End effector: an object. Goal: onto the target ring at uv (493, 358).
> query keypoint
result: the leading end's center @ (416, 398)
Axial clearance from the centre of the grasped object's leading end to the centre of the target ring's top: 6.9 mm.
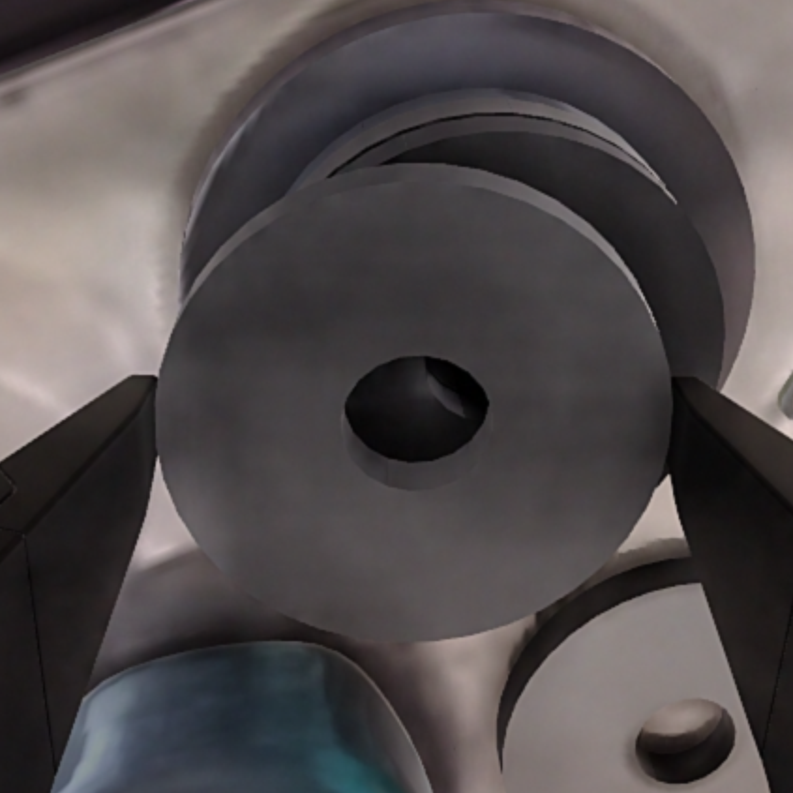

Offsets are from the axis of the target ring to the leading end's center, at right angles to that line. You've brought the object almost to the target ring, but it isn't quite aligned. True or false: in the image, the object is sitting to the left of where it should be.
True
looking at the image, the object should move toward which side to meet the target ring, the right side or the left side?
the right side
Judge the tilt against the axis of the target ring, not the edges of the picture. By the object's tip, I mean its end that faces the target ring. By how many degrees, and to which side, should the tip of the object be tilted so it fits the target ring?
4.9° to the left
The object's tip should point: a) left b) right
a
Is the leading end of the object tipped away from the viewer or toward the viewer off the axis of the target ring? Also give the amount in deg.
1.4° away
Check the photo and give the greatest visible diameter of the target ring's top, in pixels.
482
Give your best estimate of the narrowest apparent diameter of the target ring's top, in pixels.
424
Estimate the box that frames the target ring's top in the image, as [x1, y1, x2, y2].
[250, 131, 725, 566]
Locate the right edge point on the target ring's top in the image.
(723, 295)
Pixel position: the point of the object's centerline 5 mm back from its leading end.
(417, 415)
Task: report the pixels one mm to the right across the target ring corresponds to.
6.5
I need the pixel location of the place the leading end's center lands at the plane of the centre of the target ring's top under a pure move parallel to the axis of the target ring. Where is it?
(412, 375)
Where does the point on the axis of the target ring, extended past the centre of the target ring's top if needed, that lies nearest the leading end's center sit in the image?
(500, 380)
